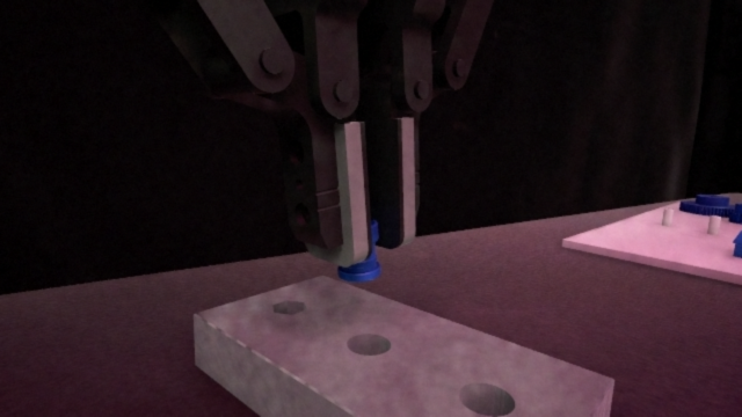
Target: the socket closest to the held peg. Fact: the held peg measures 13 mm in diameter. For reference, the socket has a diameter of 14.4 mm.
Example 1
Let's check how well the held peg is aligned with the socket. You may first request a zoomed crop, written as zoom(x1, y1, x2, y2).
zoom(270, 217, 470, 417)
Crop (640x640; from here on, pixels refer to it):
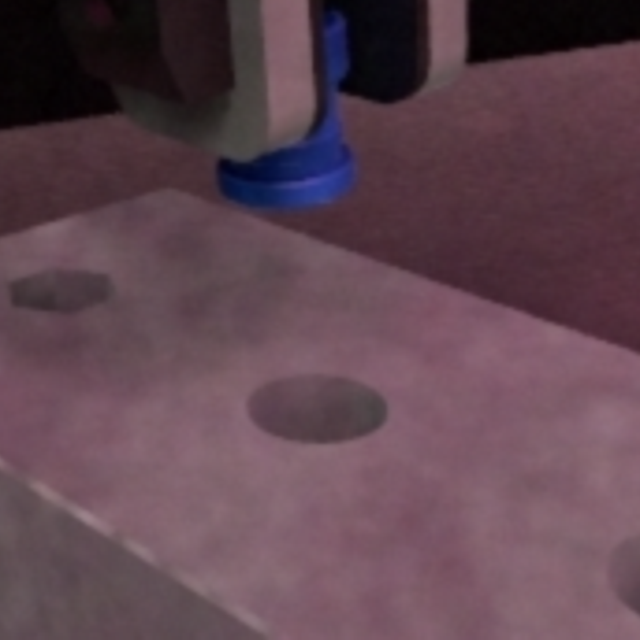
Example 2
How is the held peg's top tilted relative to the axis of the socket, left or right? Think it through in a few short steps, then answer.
Bottom at (287, 183)
10 mm back along its center line: (279, 82)
If it were straight, that would be at (290, 80)
The difference has a component of 10.1 px left
At about 10.8 px/mm, that's 10.1 / 10.8 = 0.9 mm
Its top leans asin(0.9 / 10) = 5° that way, so its bottom points right
So: left
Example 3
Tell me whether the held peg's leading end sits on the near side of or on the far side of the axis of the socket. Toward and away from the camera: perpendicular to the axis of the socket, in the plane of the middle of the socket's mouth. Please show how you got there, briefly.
Bottom at (287, 183), socket at (316, 407)
Gap along the axis ≈ 25.6 mm
Pushed straight in, it lands at (279, 434)
Its miss has a component of 28.0 px to the near side
Scale that way ≈ 4.95 px/mm
Offset = 28.0 / 4.95 = 5.7 mm
So: near side
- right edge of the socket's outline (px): (388, 409)
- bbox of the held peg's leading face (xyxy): [218, 157, 355, 211]
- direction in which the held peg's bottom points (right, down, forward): [0.06, 0.97, 0.24]
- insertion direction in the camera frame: [-0.03, 0.98, 0.17]
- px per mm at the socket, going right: 9.9
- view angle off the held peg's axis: 68°
